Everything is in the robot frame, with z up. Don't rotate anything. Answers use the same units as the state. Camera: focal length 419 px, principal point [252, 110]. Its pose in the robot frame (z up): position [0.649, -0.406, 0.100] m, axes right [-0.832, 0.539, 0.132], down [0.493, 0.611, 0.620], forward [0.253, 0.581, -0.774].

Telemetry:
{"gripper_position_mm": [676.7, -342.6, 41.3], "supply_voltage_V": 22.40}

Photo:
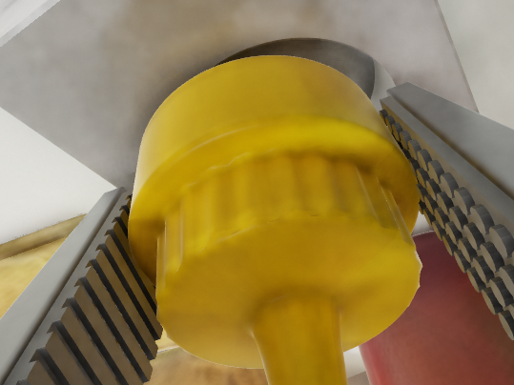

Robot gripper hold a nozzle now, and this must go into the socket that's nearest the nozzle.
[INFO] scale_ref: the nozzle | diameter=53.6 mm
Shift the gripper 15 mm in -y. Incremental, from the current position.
[0.0, -15.0, 0.0]
